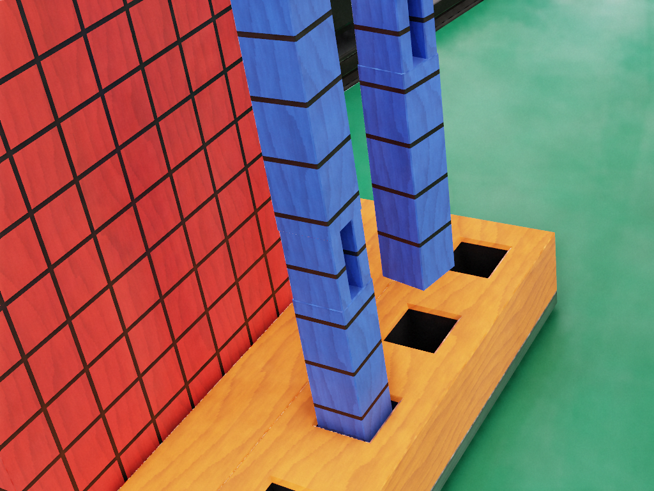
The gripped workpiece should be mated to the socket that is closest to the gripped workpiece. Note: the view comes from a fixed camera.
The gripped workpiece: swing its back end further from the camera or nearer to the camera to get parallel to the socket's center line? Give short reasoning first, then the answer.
If it were straight, the gripped workpiece would be seen about 55° from end-on
It's seen about 57° from end-on
Its back end leans 57 - 55 = 2° further from the camera, so its bottom points nearer to the camera
Answer: Nearer
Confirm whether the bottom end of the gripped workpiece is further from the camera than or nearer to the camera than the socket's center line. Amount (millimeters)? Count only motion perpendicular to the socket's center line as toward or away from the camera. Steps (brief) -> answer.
Bottom at (418,271), socket at (420,327)
Gap along the axis ≈ 17.7 mm
Pushed straight in, it lands at (425,323)
Its miss has a component of 3.5 px further from the camera
Scale that way ≈ 2.23 px/mm
Offset = 3.5 / 2.23 = 1.6 mm
Answer: 1.6 mm further
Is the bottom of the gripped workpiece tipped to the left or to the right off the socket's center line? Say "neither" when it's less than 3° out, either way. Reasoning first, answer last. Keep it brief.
Bottom at (418,271)
50 mm back along its center line: (401,99)
If it were straight, that would be at (398,103)
The difference has a component of 4.0 px to the right
At about 4.14 px/mm, that's 4.0 / 4.14 = 1.0 mm
Its back end leans asin(1.0 / 50) = 1° that way, so its bottom points to the left
Answer: neither
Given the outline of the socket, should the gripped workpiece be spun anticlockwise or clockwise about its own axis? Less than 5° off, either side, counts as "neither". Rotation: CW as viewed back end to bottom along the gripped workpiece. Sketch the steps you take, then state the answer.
Across its bottom, its midline runs from (398,264) to (439,278)
Matched to the socket, that would run from (395,266) to (442,276)
So it's rolled about 10° clockwise
Answer: Anticlockwise
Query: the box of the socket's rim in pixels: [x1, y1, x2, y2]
[380, 304, 459, 352]
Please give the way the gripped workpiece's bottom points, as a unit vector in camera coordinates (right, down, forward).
[0.13, 0.85, 0.51]
